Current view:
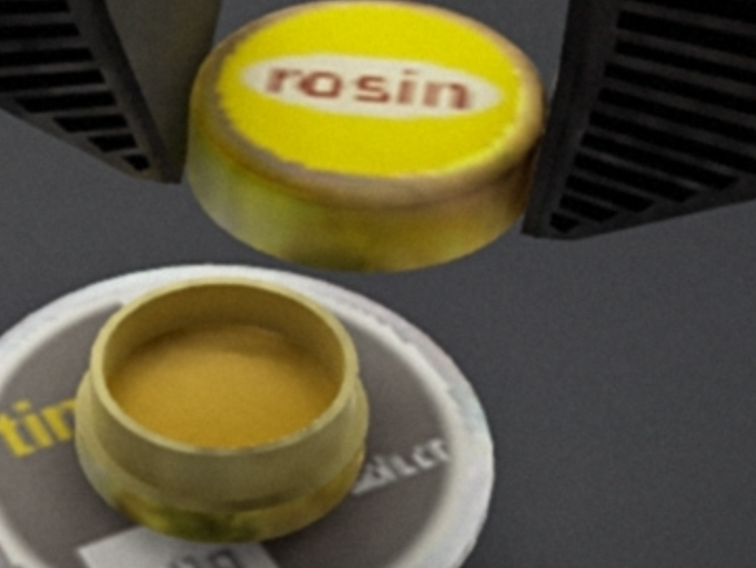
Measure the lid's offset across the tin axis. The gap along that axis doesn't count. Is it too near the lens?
Yes

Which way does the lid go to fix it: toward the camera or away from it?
Away from the camera, 2.9 mm.

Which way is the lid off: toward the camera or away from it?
Toward the camera, 2.9 mm.

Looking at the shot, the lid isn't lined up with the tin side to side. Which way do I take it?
Left

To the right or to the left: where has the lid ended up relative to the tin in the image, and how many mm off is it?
To the right, 11.0 mm

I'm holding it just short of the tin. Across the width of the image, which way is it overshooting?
To the right.
